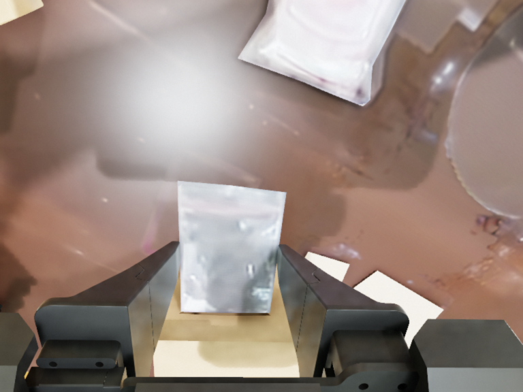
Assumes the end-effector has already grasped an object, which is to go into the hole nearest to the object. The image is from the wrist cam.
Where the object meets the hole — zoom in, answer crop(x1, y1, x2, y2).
crop(100, 152, 340, 392)
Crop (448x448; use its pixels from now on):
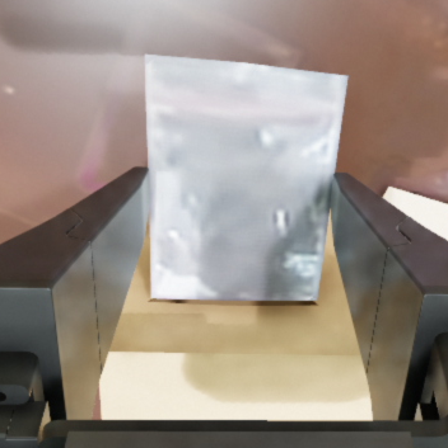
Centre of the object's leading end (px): [234, 299]
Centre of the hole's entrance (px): [233, 301]
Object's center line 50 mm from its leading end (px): [238, 157]
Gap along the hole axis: 3.6 mm
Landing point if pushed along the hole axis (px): [234, 308]
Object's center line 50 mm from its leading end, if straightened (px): [242, 157]

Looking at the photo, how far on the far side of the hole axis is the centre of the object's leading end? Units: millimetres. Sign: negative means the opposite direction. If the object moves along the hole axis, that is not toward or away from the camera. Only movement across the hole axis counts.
-3.1

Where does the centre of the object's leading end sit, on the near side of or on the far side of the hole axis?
Near side

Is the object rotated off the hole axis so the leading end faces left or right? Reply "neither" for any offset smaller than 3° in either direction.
neither

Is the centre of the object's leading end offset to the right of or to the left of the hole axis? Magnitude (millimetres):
Right, 0.3 mm

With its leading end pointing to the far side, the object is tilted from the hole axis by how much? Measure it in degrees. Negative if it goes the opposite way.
0
